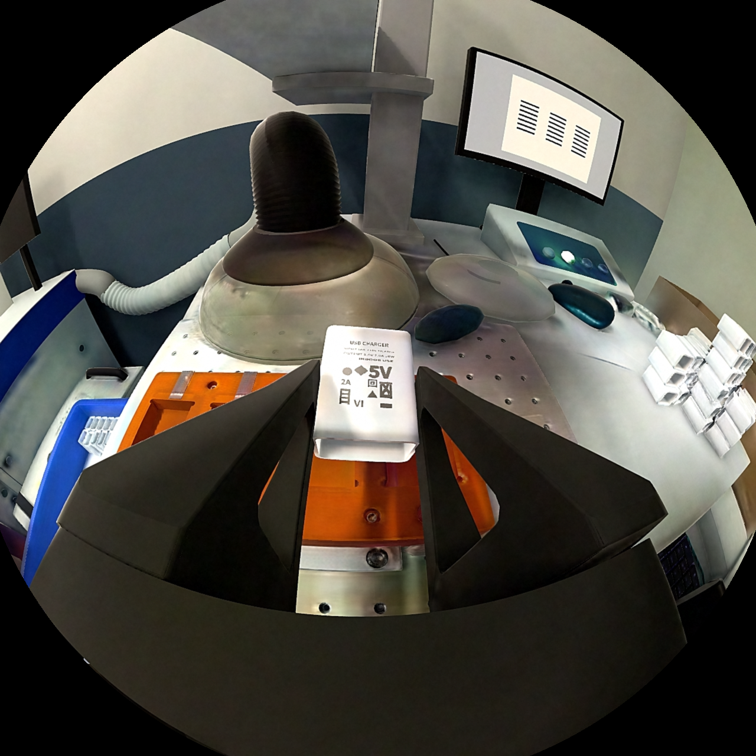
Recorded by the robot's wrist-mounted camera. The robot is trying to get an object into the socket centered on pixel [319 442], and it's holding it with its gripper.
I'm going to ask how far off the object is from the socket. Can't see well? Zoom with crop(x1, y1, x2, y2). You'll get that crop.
crop(250, 300, 560, 610)
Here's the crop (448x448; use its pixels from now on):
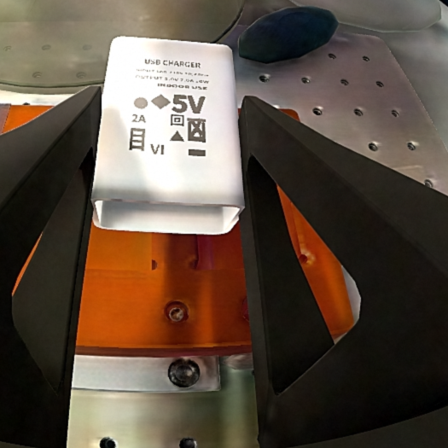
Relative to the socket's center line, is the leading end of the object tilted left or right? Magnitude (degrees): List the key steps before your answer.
Leading end at (163, 153)
20 mm back along its center line: (170, 116)
If it were straight, that would be at (166, 102)
The difference has a component of 2.1 px right
At about 4.13 px/mm, that's 2.1 / 4.13 = 0.5 mm
Its rear end leans asin(0.5 / 20) = 1° that way, so its leading end points left
So: Left, 1°
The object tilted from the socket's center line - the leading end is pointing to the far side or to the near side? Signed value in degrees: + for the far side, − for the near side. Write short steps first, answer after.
Leading end at (163, 153)
20 mm back along its center line: (170, 116)
If it were straight, that would be at (166, 102)
The difference has a component of 12.6 px to the near side
At about 2.99 px/mm, that's 12.6 / 2.99 = 4.2 mm
Its rear end leans asin(4.2 / 20) = 12° that way, so its leading end points to the far side
So: 12
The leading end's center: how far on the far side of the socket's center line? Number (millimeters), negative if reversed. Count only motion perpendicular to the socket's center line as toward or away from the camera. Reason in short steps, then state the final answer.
Leading end at (163, 153), socket at (101, 206)
Gap along the axis ≈ 32.4 mm
Pushed straight in, it lands at (161, 211)
Its miss has a component of 9.2 px to the near side
Scale that way ≈ 2.48 px/mm
Offset = 9.2 / 2.48 = 3.7 mm
So: -3.7
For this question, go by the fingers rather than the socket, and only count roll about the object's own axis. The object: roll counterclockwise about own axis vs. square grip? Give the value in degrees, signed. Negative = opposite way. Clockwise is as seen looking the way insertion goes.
0
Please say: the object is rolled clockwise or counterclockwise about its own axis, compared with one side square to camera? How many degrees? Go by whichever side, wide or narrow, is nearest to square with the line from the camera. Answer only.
Counterclockwise, 7°
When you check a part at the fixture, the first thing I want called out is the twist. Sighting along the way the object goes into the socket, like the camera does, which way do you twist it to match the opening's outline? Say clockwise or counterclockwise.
counterclockwise
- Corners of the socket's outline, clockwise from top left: (57, 151), (156, 154), (157, 270), (37, 266)
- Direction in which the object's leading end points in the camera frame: [-0.12, 0.53, 0.84]
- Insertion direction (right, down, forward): [-0.07, 0.70, 0.71]
